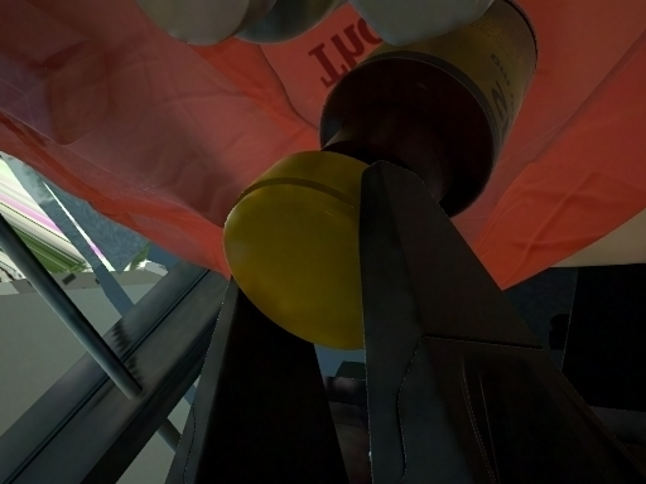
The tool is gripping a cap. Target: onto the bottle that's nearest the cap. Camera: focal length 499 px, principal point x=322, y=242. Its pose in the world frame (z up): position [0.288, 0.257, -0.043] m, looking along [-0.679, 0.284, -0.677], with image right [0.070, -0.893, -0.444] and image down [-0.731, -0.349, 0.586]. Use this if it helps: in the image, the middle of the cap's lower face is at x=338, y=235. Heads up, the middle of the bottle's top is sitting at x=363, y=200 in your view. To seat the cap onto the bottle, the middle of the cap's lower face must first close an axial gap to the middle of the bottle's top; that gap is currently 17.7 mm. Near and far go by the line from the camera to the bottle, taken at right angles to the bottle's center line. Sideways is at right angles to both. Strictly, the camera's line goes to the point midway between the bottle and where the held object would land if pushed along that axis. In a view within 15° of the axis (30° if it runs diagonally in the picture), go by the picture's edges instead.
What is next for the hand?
Shift the cap 3.4 mm to the far side. Then guide it straight on.
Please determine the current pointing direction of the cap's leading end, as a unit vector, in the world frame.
[0.01, 0.00, -1.00]
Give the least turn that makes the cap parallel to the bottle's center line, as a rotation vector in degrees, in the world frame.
[0, 1, 0]
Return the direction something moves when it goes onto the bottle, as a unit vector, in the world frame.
[0.00, 0.00, -1.00]
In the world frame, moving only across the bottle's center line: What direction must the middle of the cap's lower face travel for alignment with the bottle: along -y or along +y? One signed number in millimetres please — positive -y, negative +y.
-1.4
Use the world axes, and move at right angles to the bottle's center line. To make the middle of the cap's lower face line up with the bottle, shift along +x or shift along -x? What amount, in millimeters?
3.1 mm -x
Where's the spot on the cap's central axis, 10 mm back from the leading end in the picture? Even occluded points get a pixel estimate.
x=317, y=265
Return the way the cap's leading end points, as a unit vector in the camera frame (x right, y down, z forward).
[0.44, -0.60, 0.67]
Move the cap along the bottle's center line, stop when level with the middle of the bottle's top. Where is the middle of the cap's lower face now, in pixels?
x=370, y=191
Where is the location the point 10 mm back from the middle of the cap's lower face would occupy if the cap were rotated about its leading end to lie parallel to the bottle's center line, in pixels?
x=316, y=264
